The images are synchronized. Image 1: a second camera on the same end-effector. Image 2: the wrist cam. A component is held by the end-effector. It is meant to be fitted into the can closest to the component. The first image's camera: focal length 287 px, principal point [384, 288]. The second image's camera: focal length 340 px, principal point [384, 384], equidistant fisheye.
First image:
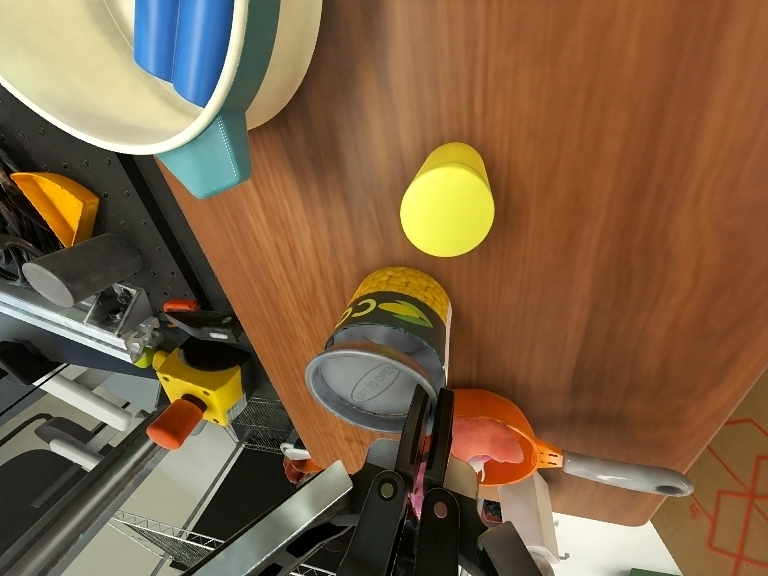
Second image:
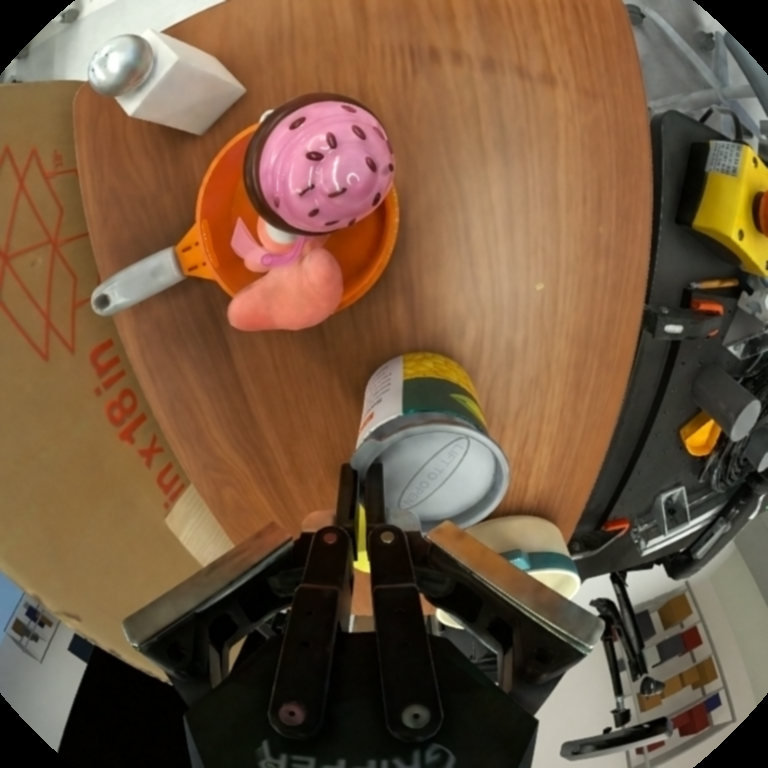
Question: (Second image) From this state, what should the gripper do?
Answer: Swing the component's tail end 6° away from the camera, pivoting on its leading end. Move the component 3 mm left. Then slide it straight in.
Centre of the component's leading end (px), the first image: [374, 380]
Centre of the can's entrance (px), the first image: [382, 371]
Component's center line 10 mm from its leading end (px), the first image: [369, 399]
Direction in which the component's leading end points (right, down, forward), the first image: [0.23, -0.62, 0.75]
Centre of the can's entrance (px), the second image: [425, 466]
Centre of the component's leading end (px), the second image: [431, 475]
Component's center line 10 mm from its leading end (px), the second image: [433, 490]
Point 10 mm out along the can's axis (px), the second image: [426, 482]
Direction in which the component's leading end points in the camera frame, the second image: [0.04, -0.42, 0.91]
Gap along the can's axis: 6 mm
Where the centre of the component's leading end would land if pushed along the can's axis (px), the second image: [431, 466]
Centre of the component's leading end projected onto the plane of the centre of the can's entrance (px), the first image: [377, 371]
